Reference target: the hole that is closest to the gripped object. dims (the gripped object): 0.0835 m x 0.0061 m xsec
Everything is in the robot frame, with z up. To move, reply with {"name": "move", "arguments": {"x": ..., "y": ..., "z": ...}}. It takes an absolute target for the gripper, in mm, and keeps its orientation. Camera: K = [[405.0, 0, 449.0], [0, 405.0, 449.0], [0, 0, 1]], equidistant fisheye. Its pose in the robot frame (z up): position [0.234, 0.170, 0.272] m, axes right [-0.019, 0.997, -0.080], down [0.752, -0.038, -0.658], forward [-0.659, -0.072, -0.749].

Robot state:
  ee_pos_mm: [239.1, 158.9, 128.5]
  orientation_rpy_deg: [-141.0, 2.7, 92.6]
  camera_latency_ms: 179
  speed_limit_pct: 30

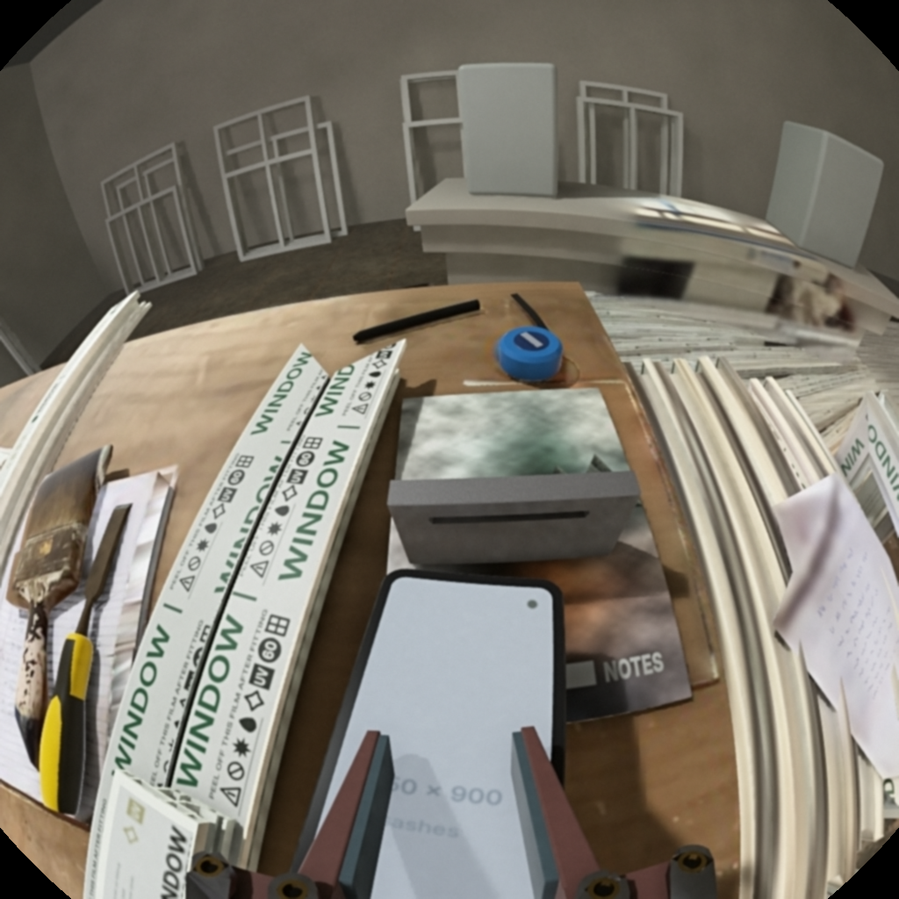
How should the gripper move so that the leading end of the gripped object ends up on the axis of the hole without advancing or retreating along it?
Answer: {"name": "move", "arguments": {"x": 239.1, "y": 178.2, "z": 126.4}}
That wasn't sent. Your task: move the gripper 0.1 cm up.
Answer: {"name": "move", "arguments": {"x": 239.1, "y": 158.9, "z": 129.5}}
